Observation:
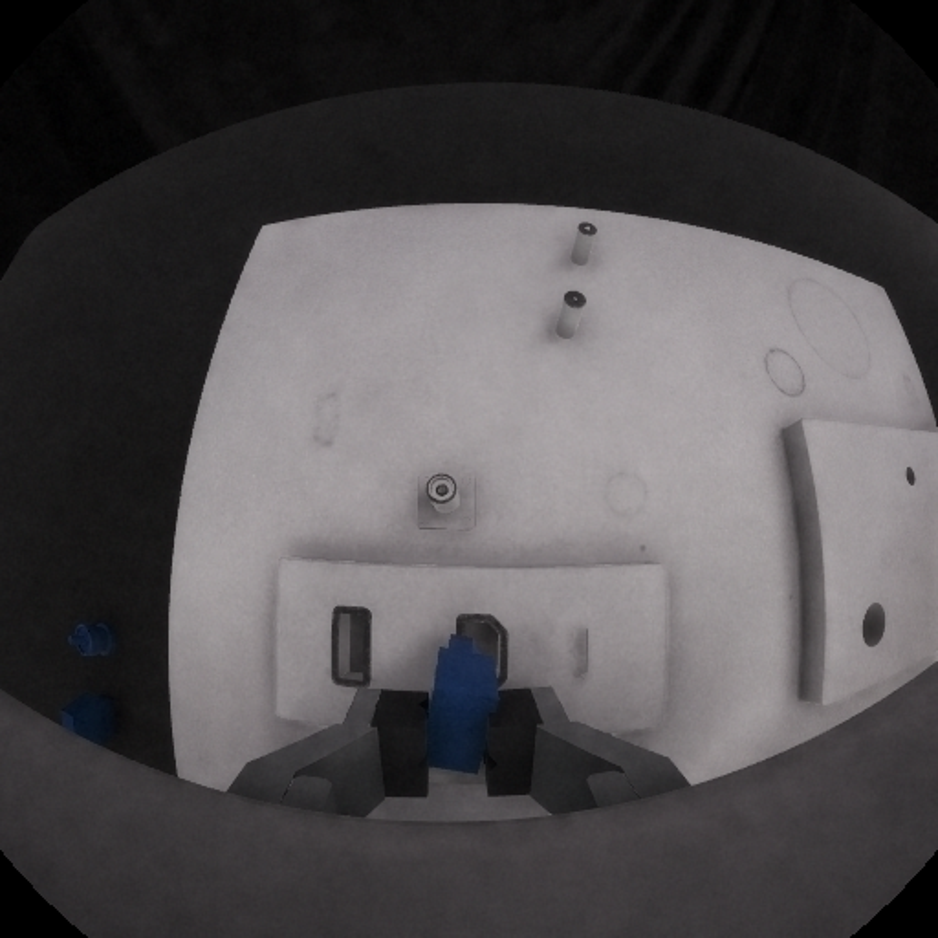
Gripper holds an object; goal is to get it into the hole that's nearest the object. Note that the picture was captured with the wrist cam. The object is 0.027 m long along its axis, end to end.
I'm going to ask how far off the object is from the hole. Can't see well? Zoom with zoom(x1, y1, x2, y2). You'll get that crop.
zoom(370, 590, 560, 780)
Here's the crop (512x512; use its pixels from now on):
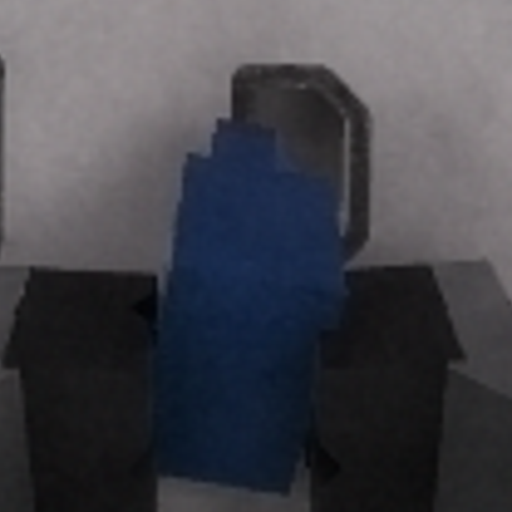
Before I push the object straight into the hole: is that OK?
Not yet. Swing the object's back end 20° toward the top of the picture, pivoting on its leading end. Move the object 5.3 mm to the right and 1.1 mm toward the top of the picture. Then guide it straight in.
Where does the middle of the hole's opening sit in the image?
(300, 176)
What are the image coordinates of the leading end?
(243, 205)
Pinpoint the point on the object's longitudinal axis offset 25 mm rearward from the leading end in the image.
(224, 371)
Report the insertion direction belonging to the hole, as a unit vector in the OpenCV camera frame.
[0.02, 0.28, 0.96]
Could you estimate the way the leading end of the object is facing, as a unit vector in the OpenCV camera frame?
[0.04, -0.07, 1.00]
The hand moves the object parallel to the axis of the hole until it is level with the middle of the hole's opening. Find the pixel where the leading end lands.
(248, 186)
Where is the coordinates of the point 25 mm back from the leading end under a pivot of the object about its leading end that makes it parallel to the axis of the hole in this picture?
(228, 267)
